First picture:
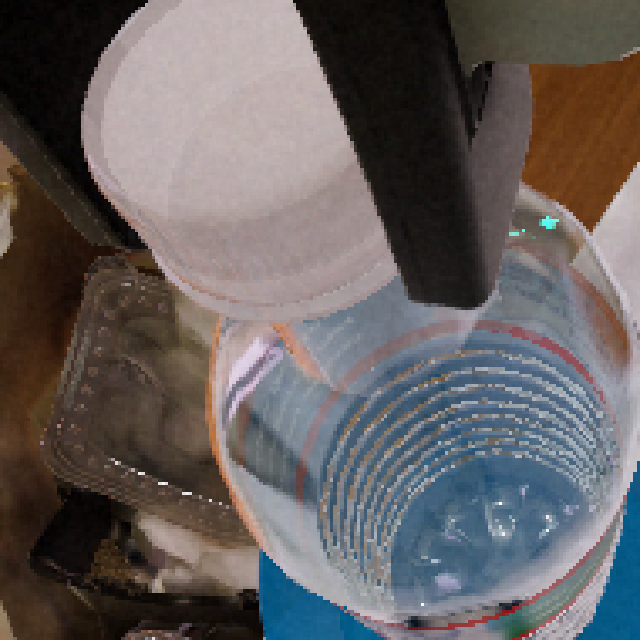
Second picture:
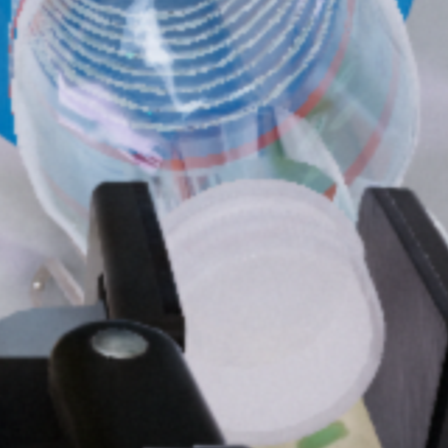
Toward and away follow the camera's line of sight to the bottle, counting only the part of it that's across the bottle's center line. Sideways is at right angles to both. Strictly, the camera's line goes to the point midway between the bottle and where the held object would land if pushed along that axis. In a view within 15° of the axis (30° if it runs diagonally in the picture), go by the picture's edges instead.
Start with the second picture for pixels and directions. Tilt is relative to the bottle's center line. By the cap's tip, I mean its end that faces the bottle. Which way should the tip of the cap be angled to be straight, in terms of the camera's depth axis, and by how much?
Away from the camera, 2.1°
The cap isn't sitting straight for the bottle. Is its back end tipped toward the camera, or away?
Away
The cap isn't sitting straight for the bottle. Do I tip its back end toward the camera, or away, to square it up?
Toward
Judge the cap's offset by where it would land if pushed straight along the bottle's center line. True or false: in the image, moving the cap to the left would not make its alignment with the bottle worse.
False
